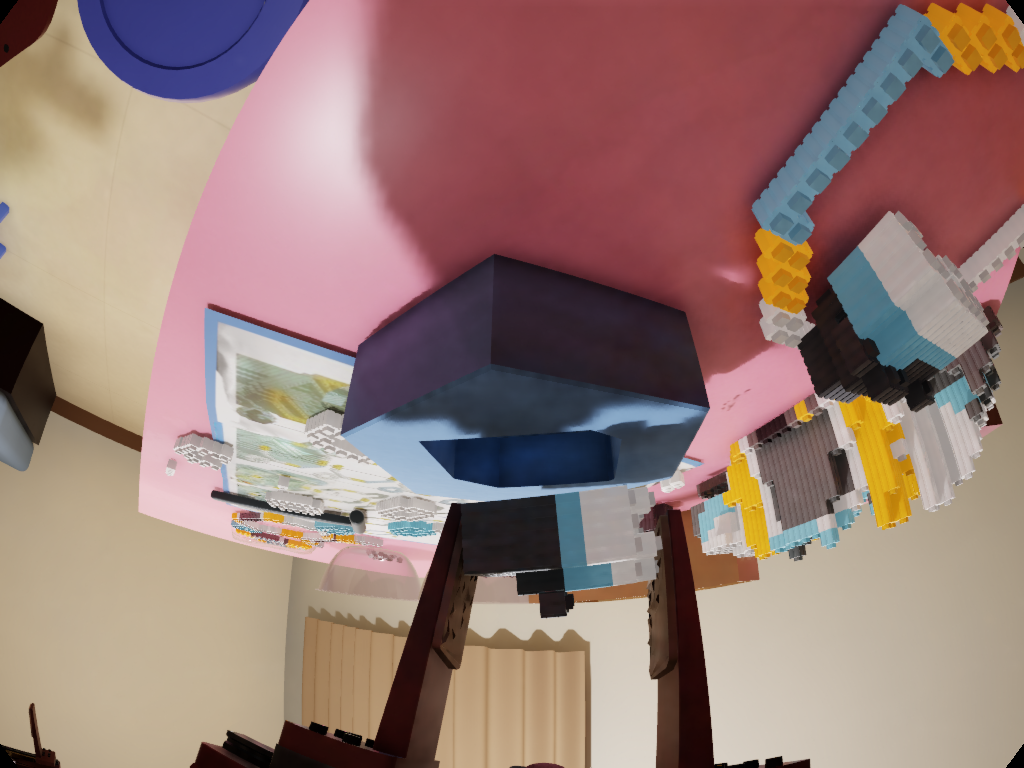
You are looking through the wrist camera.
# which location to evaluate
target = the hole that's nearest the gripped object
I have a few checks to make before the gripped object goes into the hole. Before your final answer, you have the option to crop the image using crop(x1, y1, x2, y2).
crop(300, 290, 760, 750)
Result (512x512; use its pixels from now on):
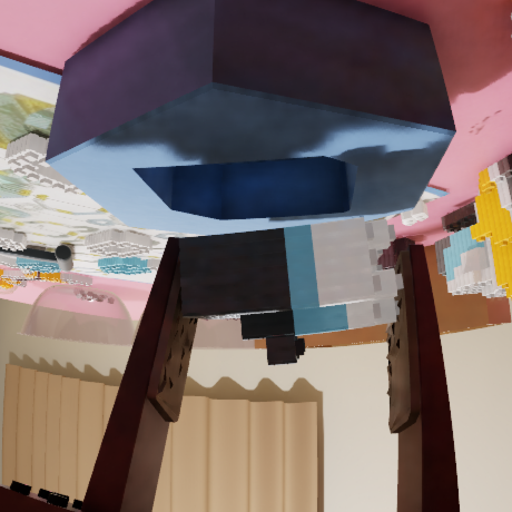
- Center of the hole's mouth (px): (255,194)
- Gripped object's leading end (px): (292,241)
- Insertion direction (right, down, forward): [0.00, -0.87, 0.50]
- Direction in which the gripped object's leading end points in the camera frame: [-0.07, -0.89, 0.45]
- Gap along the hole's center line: 10 mm
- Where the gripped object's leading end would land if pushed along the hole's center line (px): (290,202)
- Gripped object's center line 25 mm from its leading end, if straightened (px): (295,341)
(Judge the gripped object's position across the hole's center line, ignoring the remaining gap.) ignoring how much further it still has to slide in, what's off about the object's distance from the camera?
it's too far
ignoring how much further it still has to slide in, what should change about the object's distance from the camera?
make it closer
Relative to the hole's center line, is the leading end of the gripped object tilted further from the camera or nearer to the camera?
Nearer
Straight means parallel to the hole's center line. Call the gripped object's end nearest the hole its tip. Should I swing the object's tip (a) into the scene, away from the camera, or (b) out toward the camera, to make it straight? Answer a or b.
a
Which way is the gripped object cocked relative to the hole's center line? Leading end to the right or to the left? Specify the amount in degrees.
Left, 4°
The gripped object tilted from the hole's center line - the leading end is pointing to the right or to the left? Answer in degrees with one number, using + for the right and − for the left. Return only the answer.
-4
